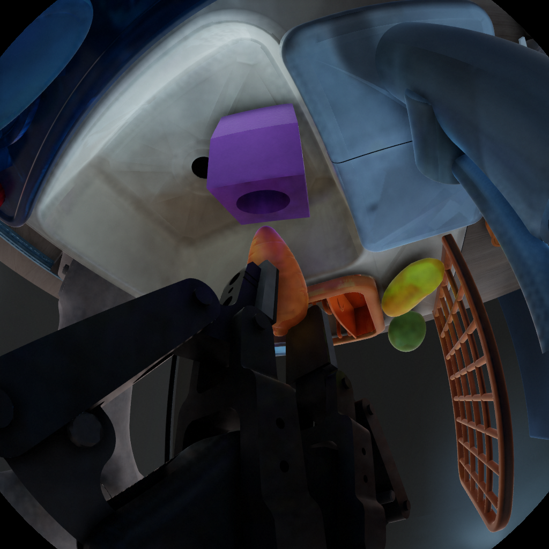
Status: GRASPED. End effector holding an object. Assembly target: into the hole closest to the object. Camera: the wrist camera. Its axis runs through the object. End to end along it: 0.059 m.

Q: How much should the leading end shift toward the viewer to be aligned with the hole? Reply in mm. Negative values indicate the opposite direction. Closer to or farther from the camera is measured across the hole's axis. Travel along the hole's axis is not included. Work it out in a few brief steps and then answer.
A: Leading end at [265, 227], hole at [263, 203]
Gap along the axis ≈ 6.4 mm
Pushed straight in, it lands at [265, 216]
Its miss has a component of 13.4 px away from the viewer
Scale that way ≈ 0.76 px/mm
Offset = 13.4 / 0.76 = 17.6 mm
Answer: +17.6
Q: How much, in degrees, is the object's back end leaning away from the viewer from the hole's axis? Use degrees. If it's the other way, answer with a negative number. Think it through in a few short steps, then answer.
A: If it were straight, the object would be seen about 70° from end-on
It's seen about 63° from end-on
Its back end leans 70 - 63 = 7° toward the viewer, so its leading end points away from the viewer
Answer: -7
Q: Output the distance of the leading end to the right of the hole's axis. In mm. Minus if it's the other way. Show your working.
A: Leading end at [265, 227], hole at [263, 203]
Gap along the axis ≈ 6.4 mm
Pushed straight in, it lands at [265, 216]
Its miss has a component of 1.2 px to the right
Scale that way ≈ 1.9 px/mm
Offset = 1.2 / 1.9 = 0.6 mm
Answer: +0.6
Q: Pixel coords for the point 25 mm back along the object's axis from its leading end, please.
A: [272, 270]
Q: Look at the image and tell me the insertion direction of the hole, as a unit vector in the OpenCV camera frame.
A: [-0.05, -0.99, 0.15]
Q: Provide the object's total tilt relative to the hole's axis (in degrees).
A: 9
